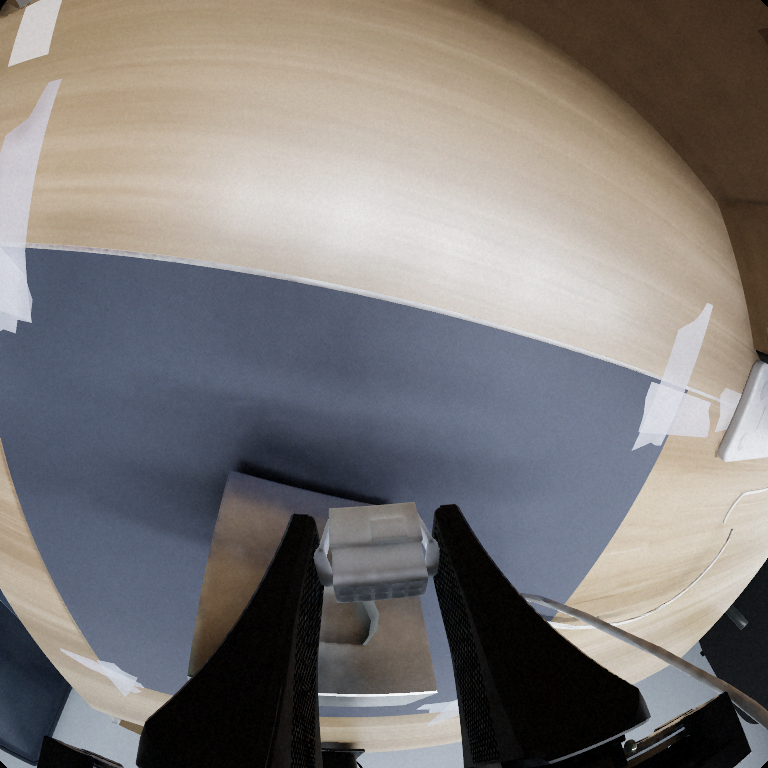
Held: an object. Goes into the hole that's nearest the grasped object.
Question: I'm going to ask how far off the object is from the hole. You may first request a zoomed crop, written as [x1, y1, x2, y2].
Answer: [240, 490, 470, 720]
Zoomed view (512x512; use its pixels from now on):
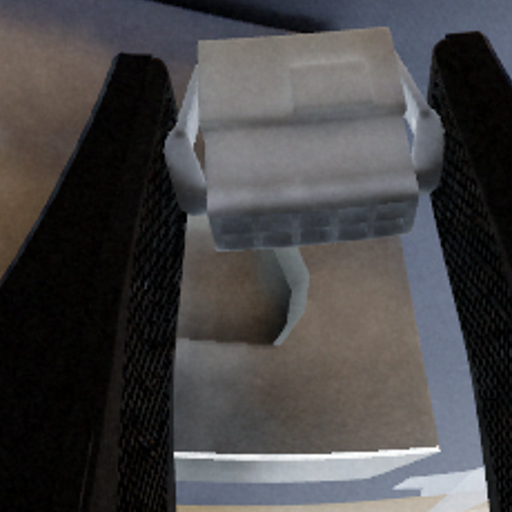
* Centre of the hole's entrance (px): [194, 252]
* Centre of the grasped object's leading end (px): [304, 164]
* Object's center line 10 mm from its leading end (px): [303, 120]
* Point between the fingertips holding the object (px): [301, 91]
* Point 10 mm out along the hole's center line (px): [214, 227]
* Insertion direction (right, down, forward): [-0.41, 0.79, 0.46]
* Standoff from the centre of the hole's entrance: 34.4 mm
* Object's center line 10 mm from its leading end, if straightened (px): [339, 123]
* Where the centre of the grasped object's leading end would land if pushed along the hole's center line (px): [215, 265]
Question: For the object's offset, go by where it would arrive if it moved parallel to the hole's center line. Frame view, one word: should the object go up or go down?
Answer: up
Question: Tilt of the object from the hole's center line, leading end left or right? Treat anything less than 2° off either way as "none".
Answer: Right
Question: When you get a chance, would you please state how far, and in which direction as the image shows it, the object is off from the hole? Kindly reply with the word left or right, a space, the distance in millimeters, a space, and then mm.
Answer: right 3.6 mm
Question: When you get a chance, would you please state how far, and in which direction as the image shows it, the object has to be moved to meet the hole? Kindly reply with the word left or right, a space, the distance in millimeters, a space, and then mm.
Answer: left 3.6 mm
